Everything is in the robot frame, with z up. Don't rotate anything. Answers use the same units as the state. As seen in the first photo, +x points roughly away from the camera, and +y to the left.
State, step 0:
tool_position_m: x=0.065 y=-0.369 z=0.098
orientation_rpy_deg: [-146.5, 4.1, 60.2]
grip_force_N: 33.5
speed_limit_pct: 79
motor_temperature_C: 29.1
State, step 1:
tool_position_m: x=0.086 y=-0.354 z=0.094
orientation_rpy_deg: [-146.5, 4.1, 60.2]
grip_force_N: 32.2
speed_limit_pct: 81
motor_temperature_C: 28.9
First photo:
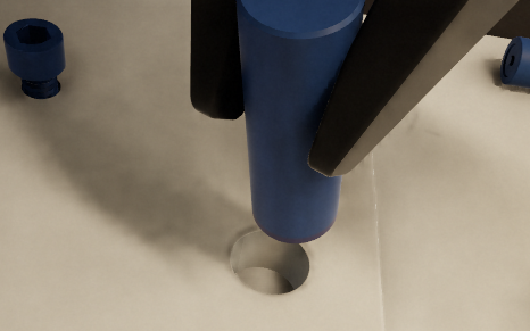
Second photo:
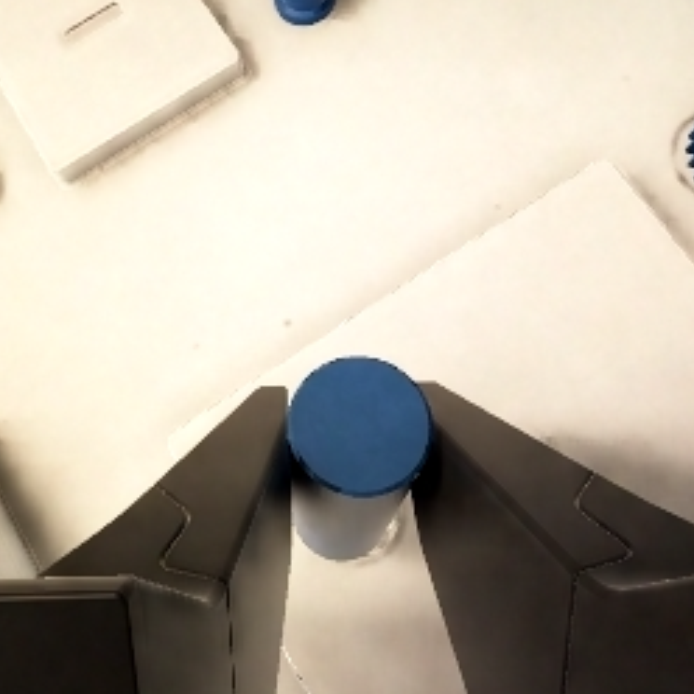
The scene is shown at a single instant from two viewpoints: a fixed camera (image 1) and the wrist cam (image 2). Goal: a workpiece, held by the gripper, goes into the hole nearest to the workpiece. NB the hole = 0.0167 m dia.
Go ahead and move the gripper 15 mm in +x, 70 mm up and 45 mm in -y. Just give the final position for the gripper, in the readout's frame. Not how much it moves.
x=0.101 y=-0.399 z=0.164
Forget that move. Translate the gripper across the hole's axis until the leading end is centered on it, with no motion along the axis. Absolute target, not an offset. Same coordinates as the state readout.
x=0.088 y=-0.352 z=0.094
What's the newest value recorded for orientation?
[-146.5, 4.1, 60.2]
